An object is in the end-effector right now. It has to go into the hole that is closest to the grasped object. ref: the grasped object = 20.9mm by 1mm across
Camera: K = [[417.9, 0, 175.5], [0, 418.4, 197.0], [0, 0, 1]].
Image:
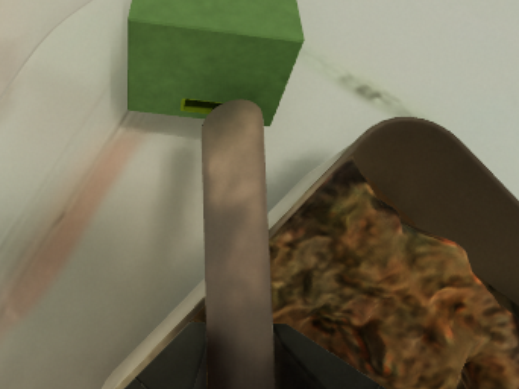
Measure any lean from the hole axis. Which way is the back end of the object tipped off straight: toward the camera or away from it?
The back end is tipped away from the camera.
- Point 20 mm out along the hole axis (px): [216, 146]
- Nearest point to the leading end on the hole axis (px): [216, 133]
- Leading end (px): [230, 101]

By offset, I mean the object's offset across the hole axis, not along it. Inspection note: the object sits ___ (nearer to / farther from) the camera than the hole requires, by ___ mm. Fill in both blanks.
Nearer to, 15 mm

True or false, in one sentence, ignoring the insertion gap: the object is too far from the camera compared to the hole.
False, it is not too far from the camera.

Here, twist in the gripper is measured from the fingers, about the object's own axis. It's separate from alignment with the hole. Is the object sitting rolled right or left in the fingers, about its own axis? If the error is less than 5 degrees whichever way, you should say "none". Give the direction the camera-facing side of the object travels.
Left
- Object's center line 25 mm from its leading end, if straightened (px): [231, 156]
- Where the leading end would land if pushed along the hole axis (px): [230, 76]

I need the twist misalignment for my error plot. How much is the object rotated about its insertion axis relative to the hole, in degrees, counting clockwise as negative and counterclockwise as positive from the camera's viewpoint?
28°
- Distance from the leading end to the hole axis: 16 mm
